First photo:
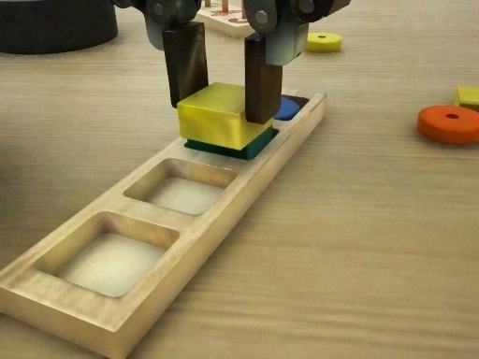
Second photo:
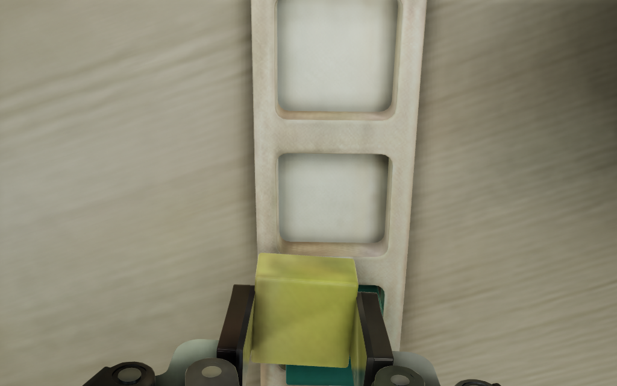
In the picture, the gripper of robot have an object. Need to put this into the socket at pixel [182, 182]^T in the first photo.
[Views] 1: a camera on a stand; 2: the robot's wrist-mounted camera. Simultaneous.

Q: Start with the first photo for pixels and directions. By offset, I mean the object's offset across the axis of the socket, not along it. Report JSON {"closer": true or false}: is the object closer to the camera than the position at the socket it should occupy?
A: {"closer": false}

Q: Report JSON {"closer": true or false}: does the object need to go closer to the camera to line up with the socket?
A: {"closer": true}

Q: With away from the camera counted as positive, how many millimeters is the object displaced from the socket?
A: 17.3 mm

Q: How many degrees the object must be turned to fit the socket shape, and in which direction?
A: 4° counterclockwise

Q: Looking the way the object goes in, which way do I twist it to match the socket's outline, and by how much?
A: Counterclockwise, 4°

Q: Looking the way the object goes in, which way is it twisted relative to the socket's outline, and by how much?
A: Clockwise, 4°

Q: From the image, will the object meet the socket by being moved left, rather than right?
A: Yes

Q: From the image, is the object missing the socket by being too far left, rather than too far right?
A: No
